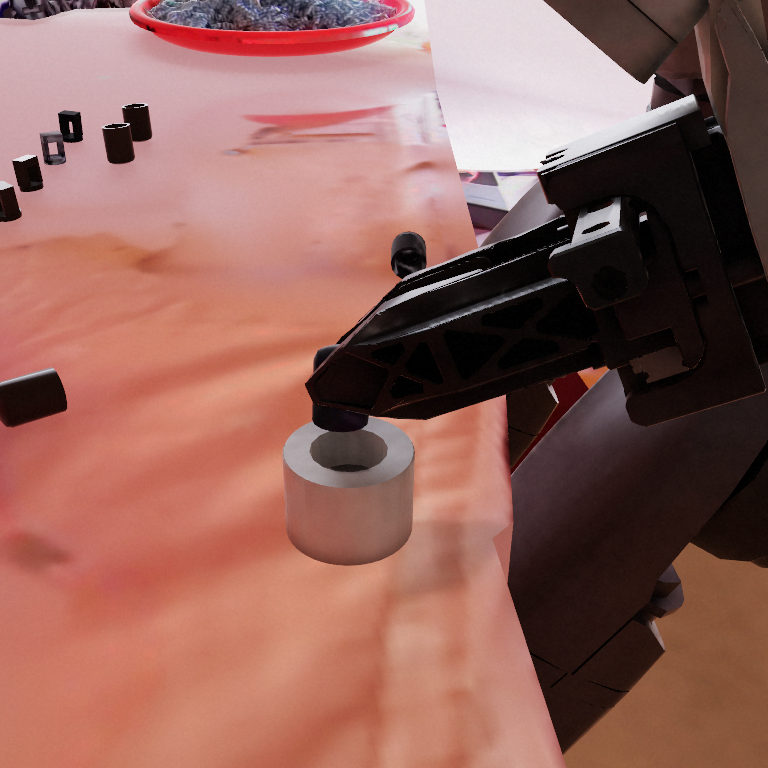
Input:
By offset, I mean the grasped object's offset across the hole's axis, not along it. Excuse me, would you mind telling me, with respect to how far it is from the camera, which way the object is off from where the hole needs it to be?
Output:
Too far from the camera

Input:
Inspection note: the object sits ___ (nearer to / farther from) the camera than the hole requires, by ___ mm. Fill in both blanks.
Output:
Farther from, 2 mm

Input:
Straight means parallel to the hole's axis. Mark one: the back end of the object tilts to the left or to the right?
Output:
right

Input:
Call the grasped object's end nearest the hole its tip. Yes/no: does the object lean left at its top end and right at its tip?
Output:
no

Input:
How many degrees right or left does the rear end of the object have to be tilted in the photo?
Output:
2° left.

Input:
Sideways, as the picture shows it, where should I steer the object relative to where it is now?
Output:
Further right

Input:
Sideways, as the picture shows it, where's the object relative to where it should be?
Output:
Too far left

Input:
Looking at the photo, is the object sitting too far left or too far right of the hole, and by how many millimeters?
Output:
Too far left, 2 mm

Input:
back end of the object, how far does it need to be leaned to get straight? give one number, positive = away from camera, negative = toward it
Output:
-7°

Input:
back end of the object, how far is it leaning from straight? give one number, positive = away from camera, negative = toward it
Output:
+7°
